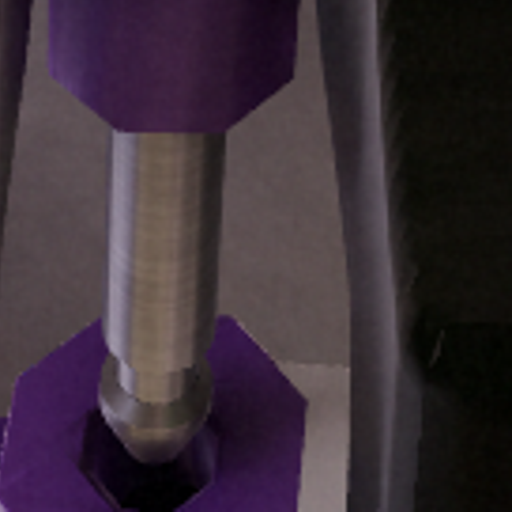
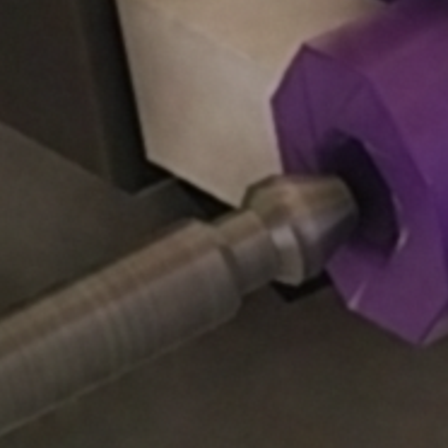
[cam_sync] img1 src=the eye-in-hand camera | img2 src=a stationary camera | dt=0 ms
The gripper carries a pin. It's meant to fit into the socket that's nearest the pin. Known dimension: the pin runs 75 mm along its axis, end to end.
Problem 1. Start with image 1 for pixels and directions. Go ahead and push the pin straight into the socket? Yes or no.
No. Swing the pin's back end 6° left and 2° closer to the camera, pivoting on its leading end. Then push it straight in.
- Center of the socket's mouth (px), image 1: [154, 448]
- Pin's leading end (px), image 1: [154, 440]
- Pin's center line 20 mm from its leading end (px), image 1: [162, 239]
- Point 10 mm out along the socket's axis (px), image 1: [144, 357]
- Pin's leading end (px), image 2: [345, 198]
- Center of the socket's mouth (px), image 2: [359, 194]
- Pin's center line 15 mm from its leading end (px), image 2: [170, 286]
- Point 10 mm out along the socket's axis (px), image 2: [246, 249]
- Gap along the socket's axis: 1 mm
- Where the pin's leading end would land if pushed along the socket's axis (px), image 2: [358, 192]
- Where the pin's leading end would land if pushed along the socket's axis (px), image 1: [155, 450]
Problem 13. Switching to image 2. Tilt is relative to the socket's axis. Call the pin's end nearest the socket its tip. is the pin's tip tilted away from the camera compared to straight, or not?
no
